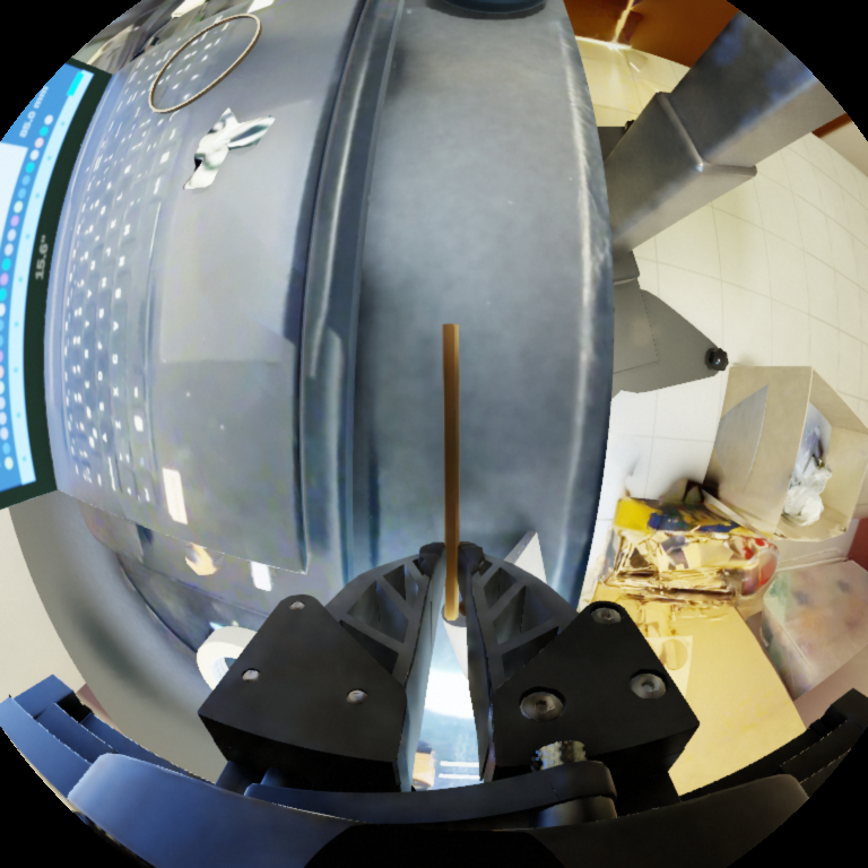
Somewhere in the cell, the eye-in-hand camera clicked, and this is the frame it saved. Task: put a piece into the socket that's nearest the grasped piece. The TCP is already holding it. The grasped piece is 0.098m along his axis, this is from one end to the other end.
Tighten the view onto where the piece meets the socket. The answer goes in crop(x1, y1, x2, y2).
crop(380, 510, 530, 660)
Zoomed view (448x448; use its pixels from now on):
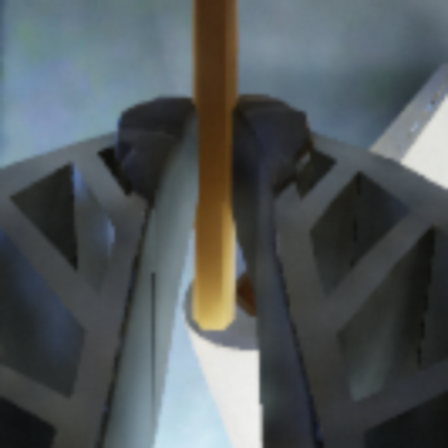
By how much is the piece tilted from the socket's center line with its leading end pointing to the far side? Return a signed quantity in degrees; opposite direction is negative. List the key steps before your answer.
If it were straight, the piece would be seen about 52° from end-on
It's seen about 50° from end-on
Its tail end leans 52 - 50 = 2° to the near side, so its leading end points to the far side
Answer: 2
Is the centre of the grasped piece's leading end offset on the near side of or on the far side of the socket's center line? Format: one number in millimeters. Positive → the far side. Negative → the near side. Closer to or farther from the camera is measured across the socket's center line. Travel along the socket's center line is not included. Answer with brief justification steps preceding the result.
Leading end at [213, 318], socket at [276, 285]
Gap along the axis ≈ 2.8 mm
Pushed straight in, it lands at [219, 335]
Its miss has a component of 30.1 px to the near side
Scale that way ≈ 4.82 px/mm
Offset = 30.1 / 4.82 = 6.2 mm
Answer: -6.2
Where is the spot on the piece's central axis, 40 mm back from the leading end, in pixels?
[215, 25]
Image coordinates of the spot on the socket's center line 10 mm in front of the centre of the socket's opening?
[257, 225]
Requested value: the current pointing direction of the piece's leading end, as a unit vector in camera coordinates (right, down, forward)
[0.02, 0.98, 0.20]
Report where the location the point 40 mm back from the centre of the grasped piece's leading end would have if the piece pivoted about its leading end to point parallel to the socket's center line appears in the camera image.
[115, 35]
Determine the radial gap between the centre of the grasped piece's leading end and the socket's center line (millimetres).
10.7 mm
